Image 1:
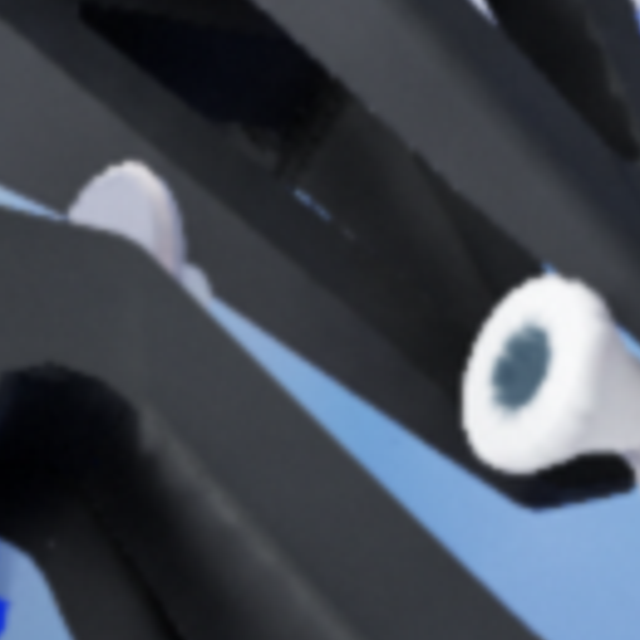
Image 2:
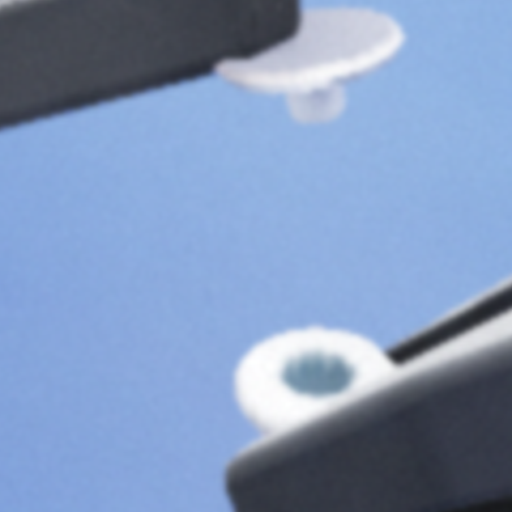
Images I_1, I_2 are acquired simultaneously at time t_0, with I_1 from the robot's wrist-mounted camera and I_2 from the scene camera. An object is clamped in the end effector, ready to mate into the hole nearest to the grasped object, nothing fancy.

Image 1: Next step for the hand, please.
Swing the object's rear end 8 degrees up in the image and 9 degrees away from the camera, pivoting on its leading end. Move the object 2.6 mm up in the image. Then slide it straight in.
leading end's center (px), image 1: (194, 304)
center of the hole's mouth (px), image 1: (522, 368)
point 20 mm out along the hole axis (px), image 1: (256, 278)
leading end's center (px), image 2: (317, 115)
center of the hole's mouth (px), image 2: (317, 375)
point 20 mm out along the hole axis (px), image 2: (317, 167)
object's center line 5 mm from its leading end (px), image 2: (308, 55)
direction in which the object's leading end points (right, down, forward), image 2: [0.17, 0.87, 0.47]
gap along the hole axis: 23.1 mm
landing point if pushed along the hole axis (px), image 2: (318, 357)
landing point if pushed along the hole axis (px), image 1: (510, 405)

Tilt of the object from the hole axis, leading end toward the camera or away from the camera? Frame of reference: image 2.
toward

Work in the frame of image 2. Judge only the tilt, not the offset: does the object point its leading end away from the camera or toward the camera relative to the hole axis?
toward
